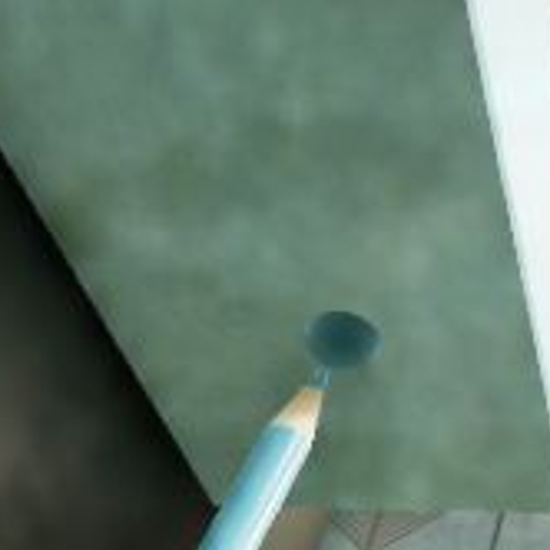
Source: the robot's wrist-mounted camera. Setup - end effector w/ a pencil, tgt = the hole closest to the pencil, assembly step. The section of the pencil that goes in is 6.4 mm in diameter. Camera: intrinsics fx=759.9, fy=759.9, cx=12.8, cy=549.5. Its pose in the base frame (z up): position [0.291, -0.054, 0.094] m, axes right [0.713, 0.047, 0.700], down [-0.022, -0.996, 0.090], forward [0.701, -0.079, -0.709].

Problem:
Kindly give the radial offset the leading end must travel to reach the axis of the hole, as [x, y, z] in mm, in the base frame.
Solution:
[0.0, 0.0, 0.4]
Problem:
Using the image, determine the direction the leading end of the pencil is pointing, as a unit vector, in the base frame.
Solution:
[0.60, 0.80, 0.08]
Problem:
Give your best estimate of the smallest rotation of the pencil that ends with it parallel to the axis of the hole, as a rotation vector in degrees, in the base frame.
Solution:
[-3, 3, -3]
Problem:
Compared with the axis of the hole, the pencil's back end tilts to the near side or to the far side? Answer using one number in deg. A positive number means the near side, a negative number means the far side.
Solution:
-5
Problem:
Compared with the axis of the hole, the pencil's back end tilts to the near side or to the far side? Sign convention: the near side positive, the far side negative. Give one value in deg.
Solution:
-5
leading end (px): (325, 368)
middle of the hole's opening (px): (341, 340)
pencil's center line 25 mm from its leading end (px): (254, 498)
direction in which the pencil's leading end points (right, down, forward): [0.52, -0.80, 0.30]
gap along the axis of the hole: 6 mm
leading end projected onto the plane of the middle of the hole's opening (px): (338, 341)
